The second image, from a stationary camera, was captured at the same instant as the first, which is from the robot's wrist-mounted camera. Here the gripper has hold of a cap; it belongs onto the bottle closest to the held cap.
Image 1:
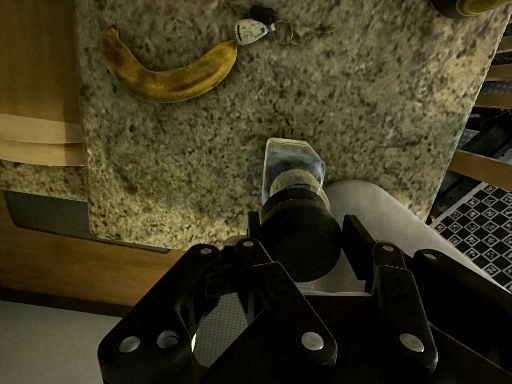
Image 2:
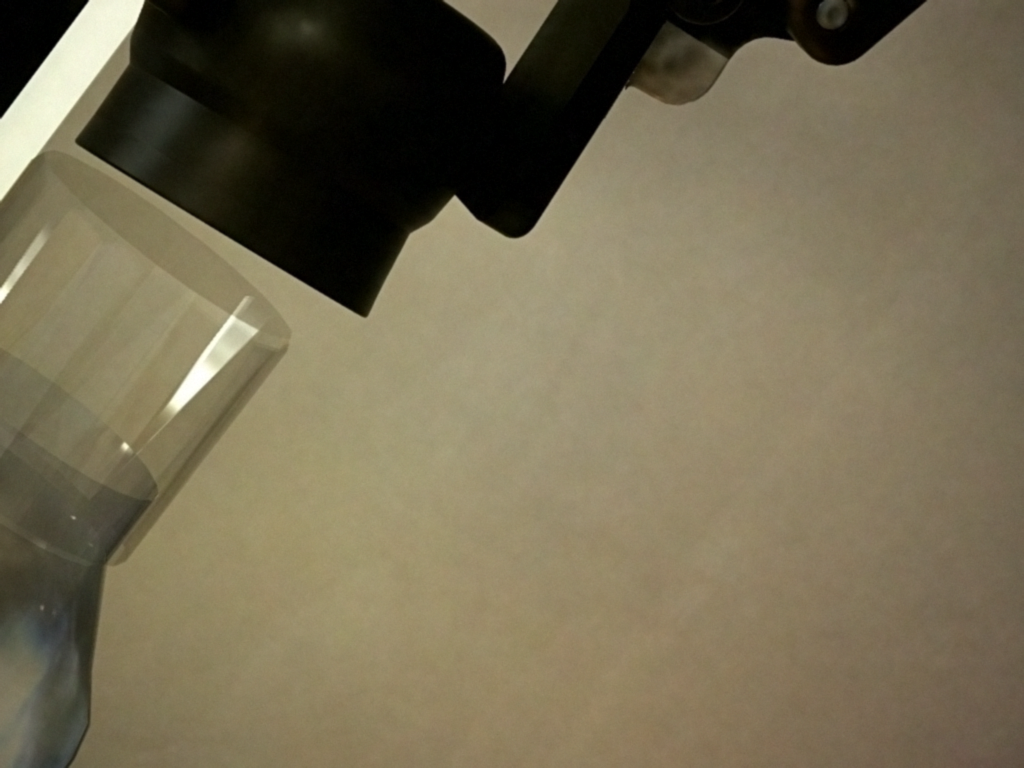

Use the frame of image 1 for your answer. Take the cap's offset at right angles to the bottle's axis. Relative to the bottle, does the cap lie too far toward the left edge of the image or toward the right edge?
It lies too far toward the left edge.
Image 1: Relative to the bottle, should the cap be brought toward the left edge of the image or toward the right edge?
It should be brought toward the right edge.
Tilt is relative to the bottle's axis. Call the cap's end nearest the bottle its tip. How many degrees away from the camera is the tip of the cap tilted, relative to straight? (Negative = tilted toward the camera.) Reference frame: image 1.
-10°
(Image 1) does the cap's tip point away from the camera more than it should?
no
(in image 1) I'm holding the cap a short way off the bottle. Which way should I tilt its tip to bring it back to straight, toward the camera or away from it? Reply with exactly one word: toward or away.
away
